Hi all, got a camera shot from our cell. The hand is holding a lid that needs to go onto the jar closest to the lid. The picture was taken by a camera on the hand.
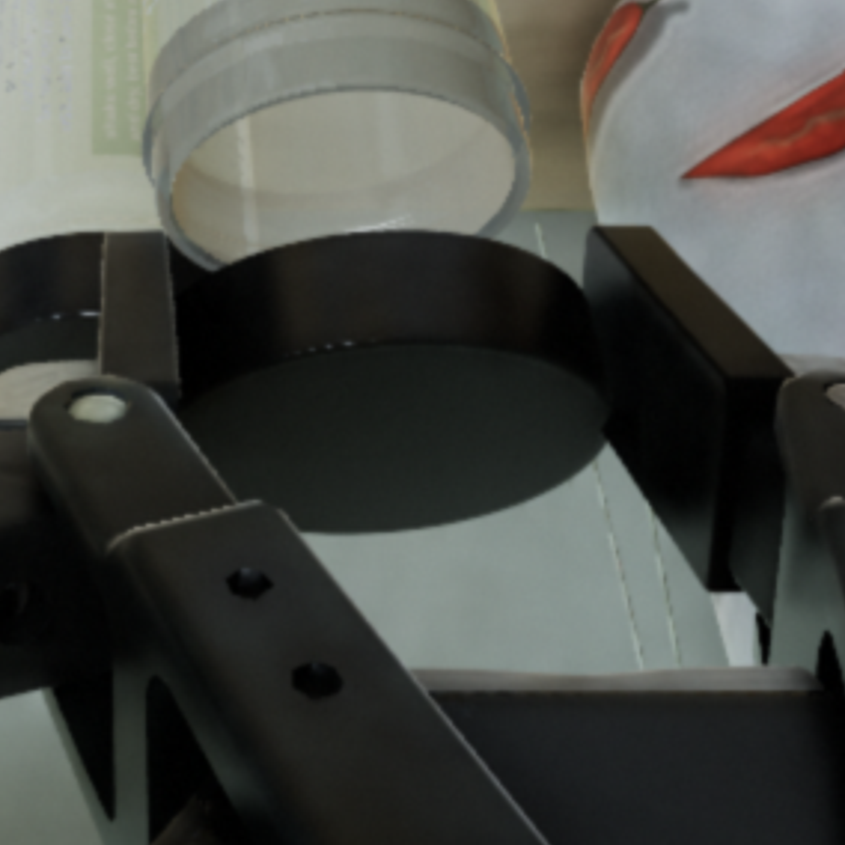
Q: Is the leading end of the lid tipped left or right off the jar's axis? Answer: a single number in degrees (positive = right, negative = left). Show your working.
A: Leading end at [362, 346]
10 mm back along its center line: [375, 426]
If it were straight, that would be at [374, 426]
The difference has a component of 0.3 px right
At about 8.92 px/mm, that's 0.3 / 8.92 = 0.0 mm
Its rear end leans asin(0.0 / 10) = 0° that way
Answer: 0
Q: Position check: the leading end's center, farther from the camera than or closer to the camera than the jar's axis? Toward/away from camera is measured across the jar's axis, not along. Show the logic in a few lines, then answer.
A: Leading end at [362, 346], jar at [341, 198]
Gap along the axis ≈ 18.3 mm
Pushed straight on, it lands at [343, 215]
Its miss has a component of 16.8 px farther from the camera
Scale that way ≈ 4.36 px/mm
Offset = 16.8 / 4.36 = 3.9 mm
Answer: Farther
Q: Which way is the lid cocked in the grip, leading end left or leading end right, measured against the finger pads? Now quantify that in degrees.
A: 0°
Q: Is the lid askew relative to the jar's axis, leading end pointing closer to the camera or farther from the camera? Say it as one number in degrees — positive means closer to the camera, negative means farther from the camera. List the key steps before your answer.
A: Leading end at [362, 346]
10 mm back along its center line: [375, 426]
If it were straight, that would be at [374, 426]
The difference has a component of 0.3 px farther from the camera
At about 3.83 px/mm, that's 0.3 / 3.83 = 0.1 mm
Its rear end leans asin(0.1 / 10) = 1° that way, so its leading end points closer to the camera
Answer: 1
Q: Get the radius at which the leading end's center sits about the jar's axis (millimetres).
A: 3.8 mm
